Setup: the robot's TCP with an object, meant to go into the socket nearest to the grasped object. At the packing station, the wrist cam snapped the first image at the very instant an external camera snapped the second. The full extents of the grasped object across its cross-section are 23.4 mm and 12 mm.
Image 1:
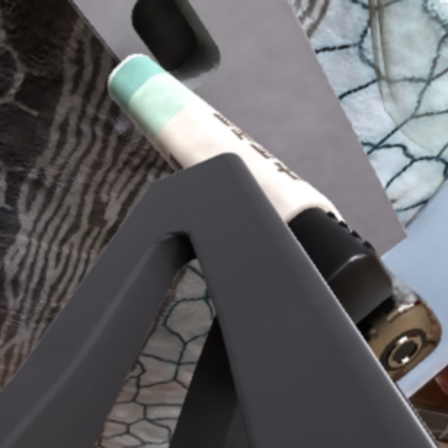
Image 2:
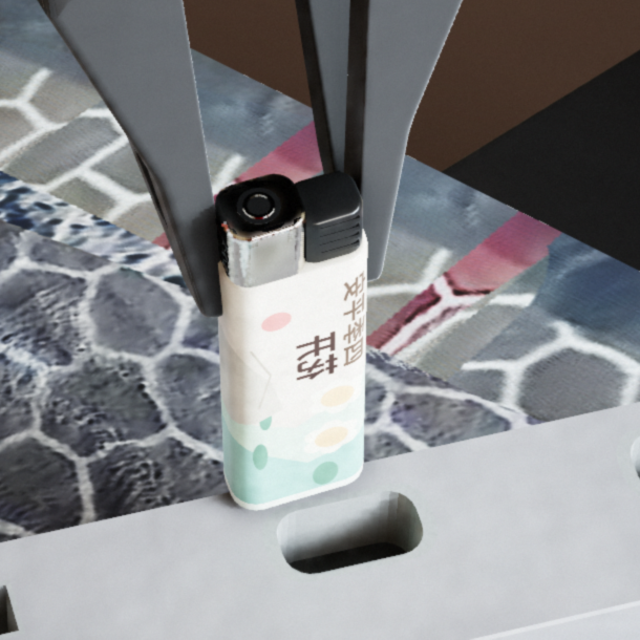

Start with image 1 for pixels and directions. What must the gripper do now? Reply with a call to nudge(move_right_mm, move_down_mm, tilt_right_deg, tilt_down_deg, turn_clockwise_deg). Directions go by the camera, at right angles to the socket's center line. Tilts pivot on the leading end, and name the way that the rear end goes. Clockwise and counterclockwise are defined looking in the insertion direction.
nudge(7.2, -12.7, -4, -1, 3)

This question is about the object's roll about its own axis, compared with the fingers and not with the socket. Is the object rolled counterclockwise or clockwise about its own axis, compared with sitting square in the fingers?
Counterclockwise
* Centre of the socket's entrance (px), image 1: (177, 39)
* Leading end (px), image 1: (150, 100)
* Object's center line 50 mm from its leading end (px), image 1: (256, 204)
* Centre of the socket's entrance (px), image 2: (350, 532)
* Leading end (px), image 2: (293, 470)
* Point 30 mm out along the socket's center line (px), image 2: (358, 430)
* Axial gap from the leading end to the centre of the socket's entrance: 1.9 mm
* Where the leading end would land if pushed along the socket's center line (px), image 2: (293, 476)
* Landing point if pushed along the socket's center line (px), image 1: (148, 98)

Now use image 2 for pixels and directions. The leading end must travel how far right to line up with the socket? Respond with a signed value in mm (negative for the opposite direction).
10.2
